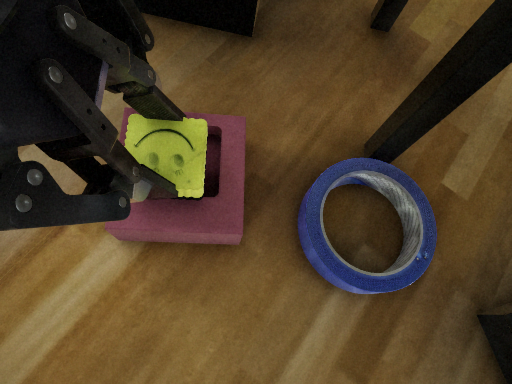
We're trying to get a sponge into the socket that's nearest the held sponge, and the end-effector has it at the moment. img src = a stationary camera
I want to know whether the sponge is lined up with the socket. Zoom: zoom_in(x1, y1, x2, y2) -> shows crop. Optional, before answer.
zoom_in(70, 90, 270, 290)
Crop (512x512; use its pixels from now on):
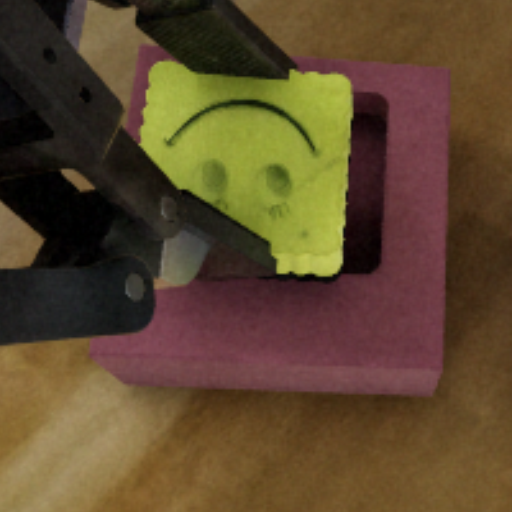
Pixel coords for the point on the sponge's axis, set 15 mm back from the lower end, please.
(245, 166)
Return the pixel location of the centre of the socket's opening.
(283, 174)
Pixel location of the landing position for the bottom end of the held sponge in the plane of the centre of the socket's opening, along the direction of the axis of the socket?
(255, 197)
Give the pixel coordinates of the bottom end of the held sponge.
(253, 190)
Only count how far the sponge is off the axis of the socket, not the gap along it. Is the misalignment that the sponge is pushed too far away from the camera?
No
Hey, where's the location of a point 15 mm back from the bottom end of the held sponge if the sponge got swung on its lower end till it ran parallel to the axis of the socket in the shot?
(246, 166)
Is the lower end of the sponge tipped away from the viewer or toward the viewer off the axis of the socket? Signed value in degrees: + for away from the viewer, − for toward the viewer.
0
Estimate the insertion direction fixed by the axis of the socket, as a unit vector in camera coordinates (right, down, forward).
[-0.12, 0.33, 0.94]
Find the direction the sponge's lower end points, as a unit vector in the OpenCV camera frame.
[-0.12, 0.32, 0.94]
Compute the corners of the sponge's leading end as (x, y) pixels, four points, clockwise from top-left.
(168, 100), (353, 113), (342, 285), (142, 275)
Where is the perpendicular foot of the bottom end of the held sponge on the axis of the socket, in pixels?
(282, 167)
